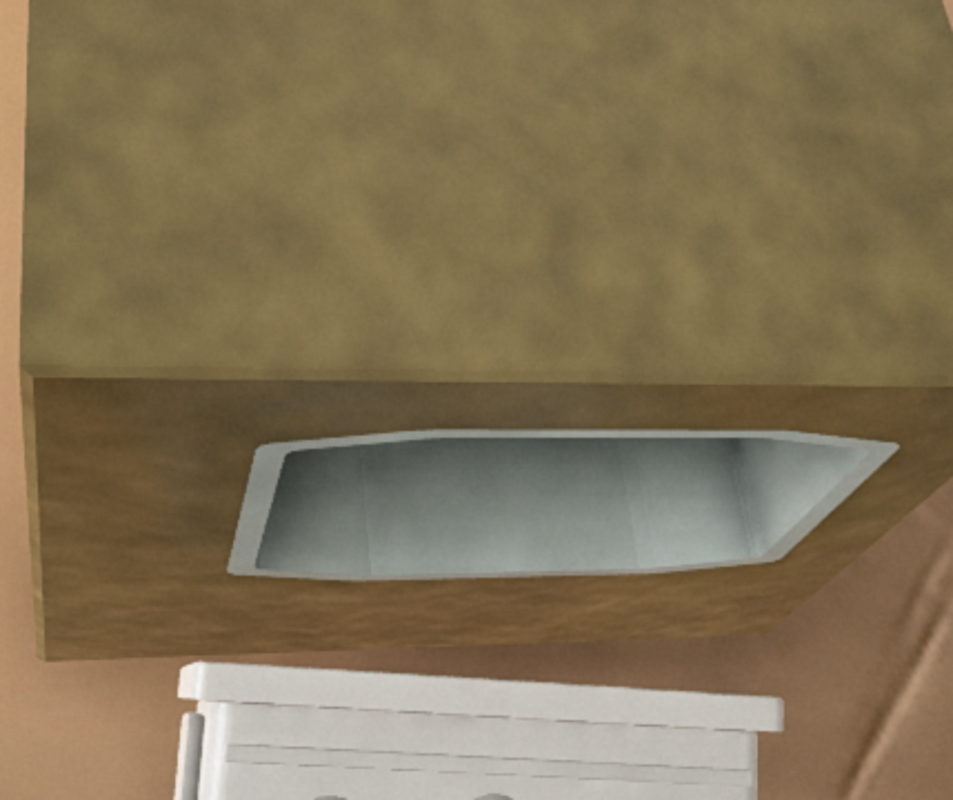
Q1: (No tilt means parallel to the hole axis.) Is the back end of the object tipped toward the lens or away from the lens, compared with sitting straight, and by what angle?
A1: Away from the lens, 15°
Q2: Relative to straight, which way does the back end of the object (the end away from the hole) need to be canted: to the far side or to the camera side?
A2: Camera side
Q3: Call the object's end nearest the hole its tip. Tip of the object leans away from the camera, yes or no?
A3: No
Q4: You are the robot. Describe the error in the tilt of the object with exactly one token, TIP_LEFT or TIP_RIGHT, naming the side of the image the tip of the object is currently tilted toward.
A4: TIP_RIGHT
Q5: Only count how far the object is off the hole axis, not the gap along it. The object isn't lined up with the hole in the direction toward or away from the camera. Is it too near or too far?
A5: Too far
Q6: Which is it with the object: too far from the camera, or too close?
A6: Too far from the camera, 5 mm.
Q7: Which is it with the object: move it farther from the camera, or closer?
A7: Move it closer to the camera, 5 mm.
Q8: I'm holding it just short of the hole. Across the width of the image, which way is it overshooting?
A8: To the left.
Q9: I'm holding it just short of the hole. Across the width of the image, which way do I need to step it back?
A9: To the right.
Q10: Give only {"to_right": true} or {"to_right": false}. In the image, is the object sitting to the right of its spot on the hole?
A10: {"to_right": false}
